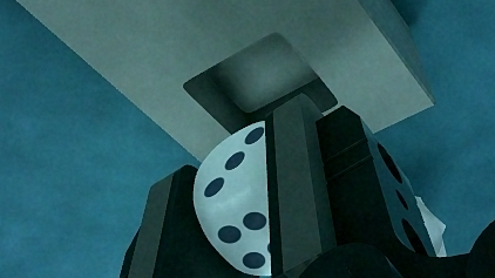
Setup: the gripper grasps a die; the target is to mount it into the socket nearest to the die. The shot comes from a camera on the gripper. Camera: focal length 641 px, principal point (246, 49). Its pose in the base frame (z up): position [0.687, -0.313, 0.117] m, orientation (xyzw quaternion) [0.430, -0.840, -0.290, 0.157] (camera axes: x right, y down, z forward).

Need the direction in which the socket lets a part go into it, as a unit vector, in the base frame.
[0.00, 0.00, -1.00]

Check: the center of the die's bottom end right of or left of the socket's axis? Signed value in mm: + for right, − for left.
-0.2

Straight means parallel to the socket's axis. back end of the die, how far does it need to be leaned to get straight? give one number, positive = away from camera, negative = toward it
+12°

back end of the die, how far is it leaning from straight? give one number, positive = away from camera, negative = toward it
-12°

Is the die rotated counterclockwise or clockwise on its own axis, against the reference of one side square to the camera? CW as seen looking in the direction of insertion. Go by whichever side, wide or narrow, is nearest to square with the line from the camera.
counterclockwise

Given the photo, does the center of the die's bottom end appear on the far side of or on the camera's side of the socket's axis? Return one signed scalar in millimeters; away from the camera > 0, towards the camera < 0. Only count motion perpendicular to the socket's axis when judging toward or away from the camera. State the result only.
-0.3
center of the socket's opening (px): (261, 94)
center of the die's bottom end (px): (263, 163)
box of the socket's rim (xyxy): [179, 28, 341, 150]
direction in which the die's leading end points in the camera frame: [-0.01, -0.44, 0.90]
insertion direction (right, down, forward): [-0.01, -0.62, 0.78]
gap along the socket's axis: 18.4 mm
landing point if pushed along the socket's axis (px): (260, 93)
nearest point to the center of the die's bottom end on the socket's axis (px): (265, 164)
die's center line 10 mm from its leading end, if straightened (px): (266, 209)
